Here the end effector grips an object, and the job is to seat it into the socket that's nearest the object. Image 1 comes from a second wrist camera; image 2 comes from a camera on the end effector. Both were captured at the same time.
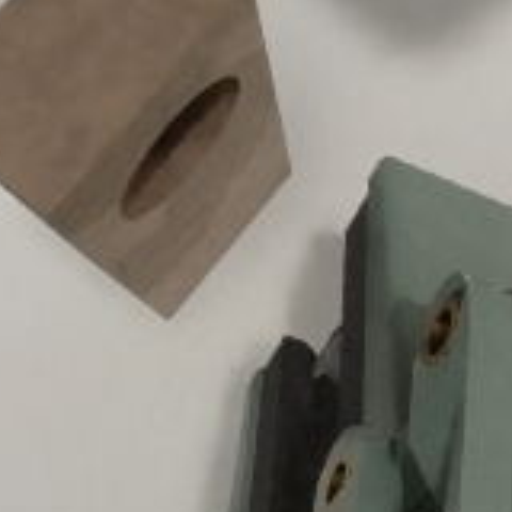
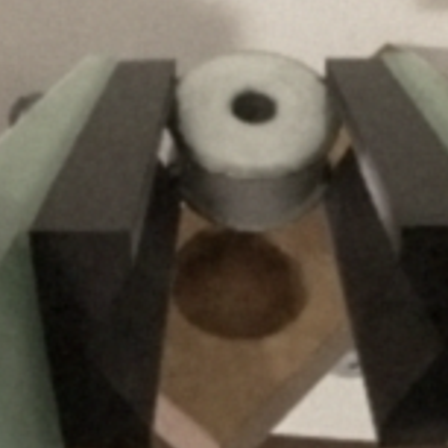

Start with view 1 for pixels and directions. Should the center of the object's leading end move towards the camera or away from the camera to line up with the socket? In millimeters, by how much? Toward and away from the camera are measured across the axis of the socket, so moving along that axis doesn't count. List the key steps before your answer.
View 1: leading end at (359, 307), socket at (181, 149)
View 2: leading end at (249, 167), socket at (240, 277)
Let g be the gap along the axis, d the offset away from view 1's camera, and s the offset downward in view 1
s ≈ 1.9 mm
In view 1 it looks 30.0 mm out along the axis: 0.97 g + 0.26 d = 30.0
In view 2 it looks 14.9 mm out along the axis: 0.55 g + 0.71 d - 0.45 s = 14.9
Solving: g = 31.5 mm, d = -2.2 mm
Final answer: away, 2.2 mm
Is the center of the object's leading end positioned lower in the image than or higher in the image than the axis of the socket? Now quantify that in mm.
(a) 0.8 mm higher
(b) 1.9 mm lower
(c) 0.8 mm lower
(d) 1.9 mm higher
b
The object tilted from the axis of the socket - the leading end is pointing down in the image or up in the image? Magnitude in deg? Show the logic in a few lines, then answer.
Leading end at (359, 307)
10 mm back along its center line: (419, 354)
If it were straight, that would be at (420, 353)
The difference has a component of 1.1 px down in the image
At about 7.61 px/mm, that's 1.1 / 7.61 = 0.1 mm
Its back end leans asin(0.1 / 10) = 1° that way, so its leading end points up in the image
Final answer: up, 1°
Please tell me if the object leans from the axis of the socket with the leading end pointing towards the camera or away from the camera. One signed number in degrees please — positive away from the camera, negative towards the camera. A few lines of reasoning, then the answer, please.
If it were straight, the object would be seen about 85° from end-on
It's seen about 84° from end-on
Its back end leans 85 - 84 = 1° towards the camera, so its leading end points away from the camera
Final answer: 1
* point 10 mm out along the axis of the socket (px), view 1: (241, 196)
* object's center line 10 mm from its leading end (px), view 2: (253, 115)
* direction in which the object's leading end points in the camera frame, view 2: [-0.03, 0.61, 0.79]
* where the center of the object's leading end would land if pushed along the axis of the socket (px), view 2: (241, 292)
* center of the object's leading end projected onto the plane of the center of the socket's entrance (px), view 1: (168, 157)
